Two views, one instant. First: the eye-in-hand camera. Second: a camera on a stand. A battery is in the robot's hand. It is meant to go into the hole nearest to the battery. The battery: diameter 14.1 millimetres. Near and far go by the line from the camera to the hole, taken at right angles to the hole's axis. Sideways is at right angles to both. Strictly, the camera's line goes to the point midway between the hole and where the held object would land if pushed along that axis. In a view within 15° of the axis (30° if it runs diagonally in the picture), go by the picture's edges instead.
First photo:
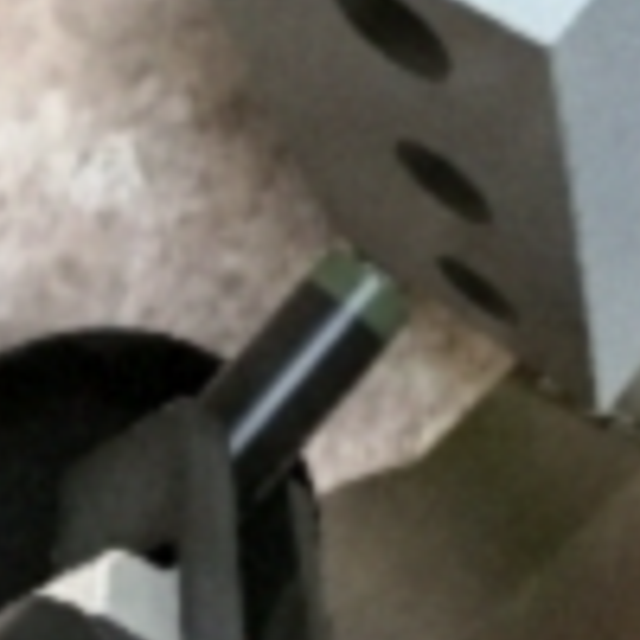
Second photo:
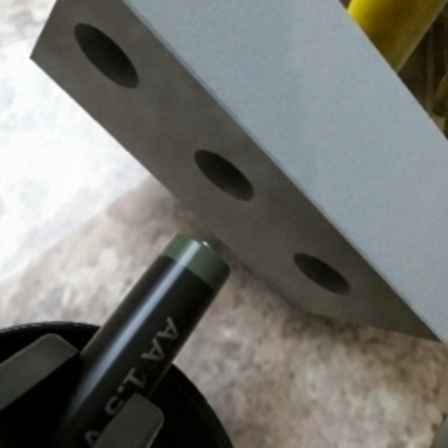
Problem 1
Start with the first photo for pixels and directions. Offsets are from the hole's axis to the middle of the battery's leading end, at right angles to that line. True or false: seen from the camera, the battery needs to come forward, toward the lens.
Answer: True
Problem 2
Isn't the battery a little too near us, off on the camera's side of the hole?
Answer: No
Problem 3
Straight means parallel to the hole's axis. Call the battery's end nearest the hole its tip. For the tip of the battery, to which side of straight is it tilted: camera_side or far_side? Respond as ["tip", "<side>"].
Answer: ["tip", "camera_side"]
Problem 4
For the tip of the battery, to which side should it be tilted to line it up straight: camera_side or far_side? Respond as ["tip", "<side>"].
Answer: ["tip", "far_side"]
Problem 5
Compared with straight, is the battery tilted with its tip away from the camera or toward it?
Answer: It's tilted with its tip toward the camera.
